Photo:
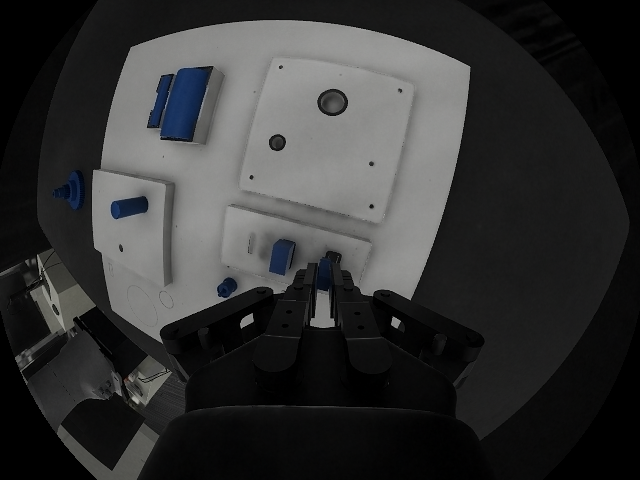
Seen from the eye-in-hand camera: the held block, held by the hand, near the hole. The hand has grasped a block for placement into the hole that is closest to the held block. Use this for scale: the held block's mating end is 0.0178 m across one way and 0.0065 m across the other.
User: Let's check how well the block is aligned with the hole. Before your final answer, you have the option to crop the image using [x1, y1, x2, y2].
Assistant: [270, 220, 370, 320]
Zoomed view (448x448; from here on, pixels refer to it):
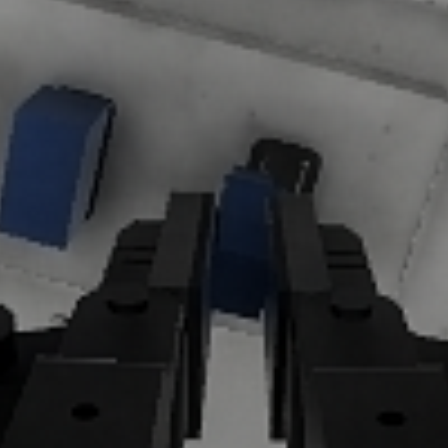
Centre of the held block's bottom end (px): (239, 217)
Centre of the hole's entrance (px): (272, 207)
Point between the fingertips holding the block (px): (239, 269)
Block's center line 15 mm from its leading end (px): (238, 253)
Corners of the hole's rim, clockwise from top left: (265, 149), (308, 161), (279, 263), (236, 252)
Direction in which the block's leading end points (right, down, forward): [0.02, -0.25, 0.97]
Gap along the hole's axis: 2.8 mm
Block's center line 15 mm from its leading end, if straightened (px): (230, 254)
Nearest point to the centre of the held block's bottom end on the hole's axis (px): (271, 213)
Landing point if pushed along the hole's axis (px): (240, 211)

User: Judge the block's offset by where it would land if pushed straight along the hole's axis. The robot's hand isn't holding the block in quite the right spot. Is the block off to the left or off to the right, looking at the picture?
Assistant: It's off to the left.

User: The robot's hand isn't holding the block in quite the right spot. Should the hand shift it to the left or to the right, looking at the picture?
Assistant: It should shift it to the right.

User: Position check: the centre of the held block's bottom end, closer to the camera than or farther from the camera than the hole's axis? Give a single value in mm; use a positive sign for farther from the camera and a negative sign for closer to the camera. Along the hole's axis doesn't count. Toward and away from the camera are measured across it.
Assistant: +1.8

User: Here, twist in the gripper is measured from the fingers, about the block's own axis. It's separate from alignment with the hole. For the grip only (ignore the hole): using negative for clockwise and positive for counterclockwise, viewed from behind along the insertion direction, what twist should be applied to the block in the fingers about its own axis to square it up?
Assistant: 14°

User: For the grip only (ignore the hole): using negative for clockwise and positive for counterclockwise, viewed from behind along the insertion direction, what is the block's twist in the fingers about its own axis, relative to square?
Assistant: -14°
